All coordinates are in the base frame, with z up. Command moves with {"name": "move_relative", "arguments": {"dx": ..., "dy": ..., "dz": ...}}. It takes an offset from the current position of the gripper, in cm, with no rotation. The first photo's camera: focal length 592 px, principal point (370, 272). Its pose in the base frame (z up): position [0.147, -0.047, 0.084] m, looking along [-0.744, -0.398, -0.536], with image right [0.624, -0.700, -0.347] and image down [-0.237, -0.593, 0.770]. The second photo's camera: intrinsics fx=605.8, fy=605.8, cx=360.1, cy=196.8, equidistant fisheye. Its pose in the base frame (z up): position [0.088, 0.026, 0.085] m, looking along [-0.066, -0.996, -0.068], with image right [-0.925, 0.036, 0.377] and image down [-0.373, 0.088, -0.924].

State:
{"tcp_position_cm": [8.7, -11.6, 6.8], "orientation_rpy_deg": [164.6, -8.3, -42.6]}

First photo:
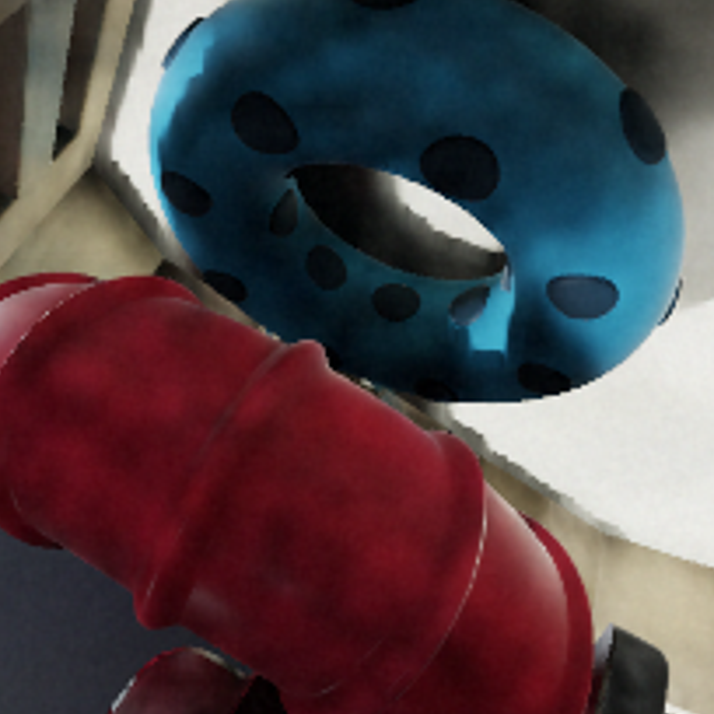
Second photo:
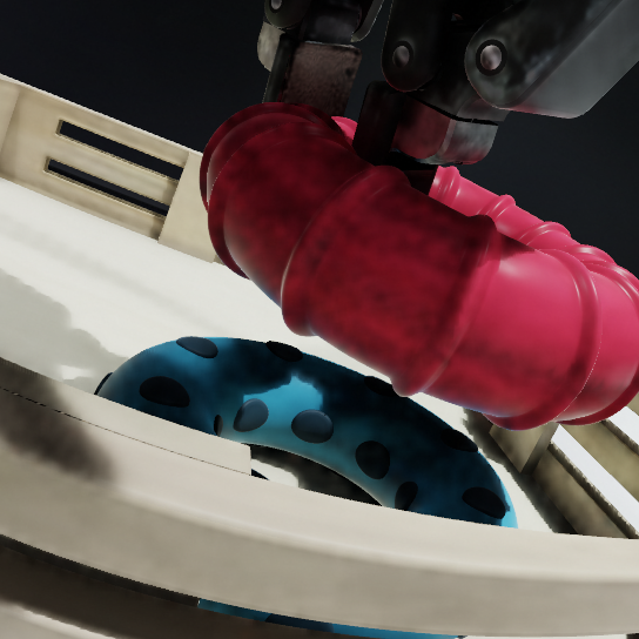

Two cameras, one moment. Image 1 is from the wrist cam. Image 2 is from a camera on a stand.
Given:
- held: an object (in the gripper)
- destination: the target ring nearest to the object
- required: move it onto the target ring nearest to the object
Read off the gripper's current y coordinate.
-11.6 cm

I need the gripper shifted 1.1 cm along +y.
{"name": "move_relative", "arguments": {"dx": 0.0, "dy": 1.1, "dz": 0.0}}
